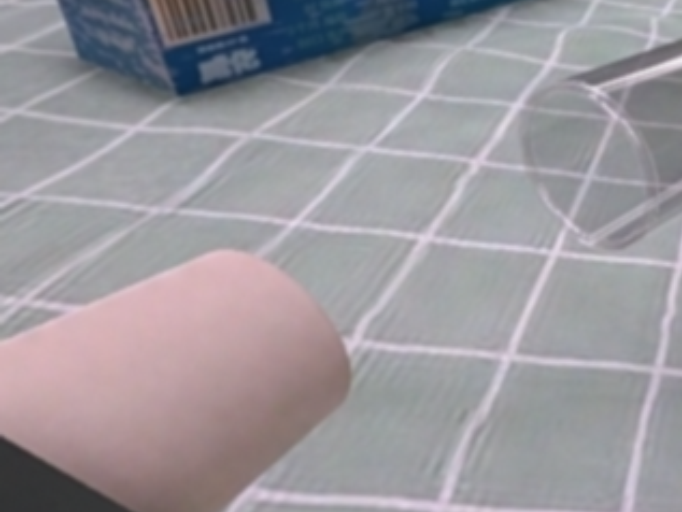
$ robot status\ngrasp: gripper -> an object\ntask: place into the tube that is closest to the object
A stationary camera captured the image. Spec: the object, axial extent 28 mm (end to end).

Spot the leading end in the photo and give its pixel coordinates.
(278, 330)

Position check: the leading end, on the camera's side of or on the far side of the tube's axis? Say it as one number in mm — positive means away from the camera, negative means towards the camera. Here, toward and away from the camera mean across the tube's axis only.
+3.1

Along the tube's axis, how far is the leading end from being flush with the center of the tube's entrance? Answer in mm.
31.2 mm

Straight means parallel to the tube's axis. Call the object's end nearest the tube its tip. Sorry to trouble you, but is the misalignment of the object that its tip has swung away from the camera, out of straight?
Yes

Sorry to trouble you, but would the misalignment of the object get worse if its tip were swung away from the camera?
Yes

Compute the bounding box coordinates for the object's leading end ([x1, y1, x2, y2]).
[200, 246, 357, 407]

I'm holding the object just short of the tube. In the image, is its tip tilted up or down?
Up

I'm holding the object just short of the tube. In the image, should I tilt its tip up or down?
Down

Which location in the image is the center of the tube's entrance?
(581, 170)

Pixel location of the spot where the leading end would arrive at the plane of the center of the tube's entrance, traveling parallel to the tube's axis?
(571, 188)

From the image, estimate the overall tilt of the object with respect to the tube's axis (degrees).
11 degrees
